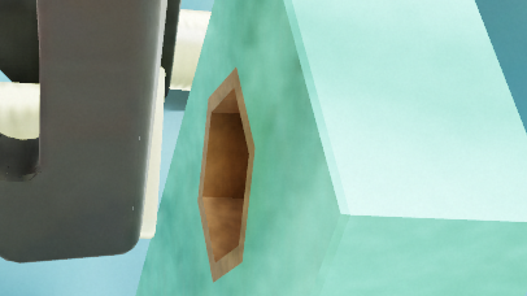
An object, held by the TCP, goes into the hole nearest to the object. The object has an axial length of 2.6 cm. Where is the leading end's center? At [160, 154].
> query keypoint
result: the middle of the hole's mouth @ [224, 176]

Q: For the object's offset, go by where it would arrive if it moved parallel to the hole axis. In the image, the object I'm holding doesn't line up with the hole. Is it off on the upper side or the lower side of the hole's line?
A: upper

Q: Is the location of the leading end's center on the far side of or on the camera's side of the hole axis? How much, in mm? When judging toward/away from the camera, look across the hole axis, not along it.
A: Camera's side, 10.7 mm

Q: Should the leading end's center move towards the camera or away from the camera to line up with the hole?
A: Away

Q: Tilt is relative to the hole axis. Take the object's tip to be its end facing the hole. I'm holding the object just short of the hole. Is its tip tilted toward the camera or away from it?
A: Toward the camera.
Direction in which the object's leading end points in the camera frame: [0.99, 0.06, -0.14]
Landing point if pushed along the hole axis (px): [251, 158]
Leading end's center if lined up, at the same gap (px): [138, 172]
